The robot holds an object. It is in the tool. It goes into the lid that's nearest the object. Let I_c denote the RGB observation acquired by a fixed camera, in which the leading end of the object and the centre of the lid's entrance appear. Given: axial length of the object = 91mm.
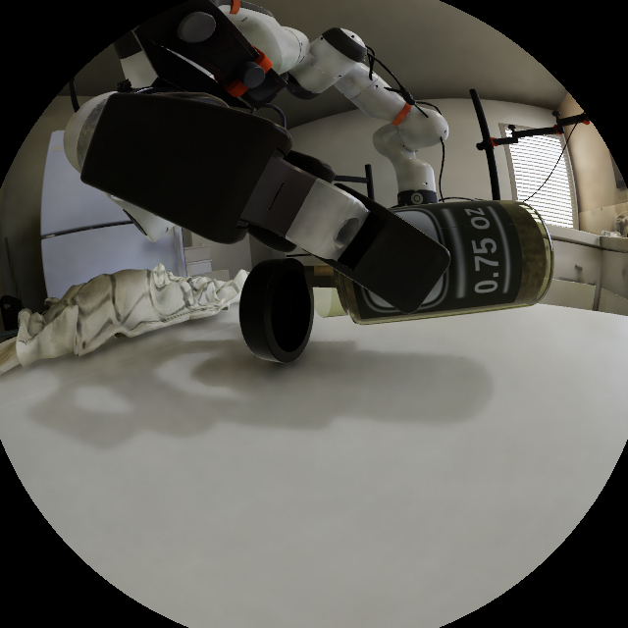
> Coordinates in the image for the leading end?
(319, 275)

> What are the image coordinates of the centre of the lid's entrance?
(293, 310)

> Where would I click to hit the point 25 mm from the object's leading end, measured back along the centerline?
(380, 266)

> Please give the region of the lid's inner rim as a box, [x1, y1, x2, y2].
[271, 269, 310, 351]

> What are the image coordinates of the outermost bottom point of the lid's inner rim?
(293, 351)

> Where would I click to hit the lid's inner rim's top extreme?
(294, 269)

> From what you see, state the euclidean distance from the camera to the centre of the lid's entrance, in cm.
9.9 cm

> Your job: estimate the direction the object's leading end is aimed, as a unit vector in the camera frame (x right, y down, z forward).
[-0.94, 0.10, 0.33]

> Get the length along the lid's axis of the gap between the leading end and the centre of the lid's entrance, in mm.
10.4

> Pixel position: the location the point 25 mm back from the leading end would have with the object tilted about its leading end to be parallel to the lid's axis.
(380, 276)

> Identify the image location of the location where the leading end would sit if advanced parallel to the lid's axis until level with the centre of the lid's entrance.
(297, 276)

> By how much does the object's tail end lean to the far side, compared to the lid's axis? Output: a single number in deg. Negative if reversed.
4.3

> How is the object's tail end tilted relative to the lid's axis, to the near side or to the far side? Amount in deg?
4.3 deg to the far side

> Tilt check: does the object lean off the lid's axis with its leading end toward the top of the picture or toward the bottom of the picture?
Down

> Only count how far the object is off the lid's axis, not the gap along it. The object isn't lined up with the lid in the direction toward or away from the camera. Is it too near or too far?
Too far

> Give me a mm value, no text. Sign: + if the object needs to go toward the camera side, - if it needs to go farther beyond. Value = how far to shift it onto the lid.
2.3

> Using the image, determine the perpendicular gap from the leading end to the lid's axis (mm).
15.0
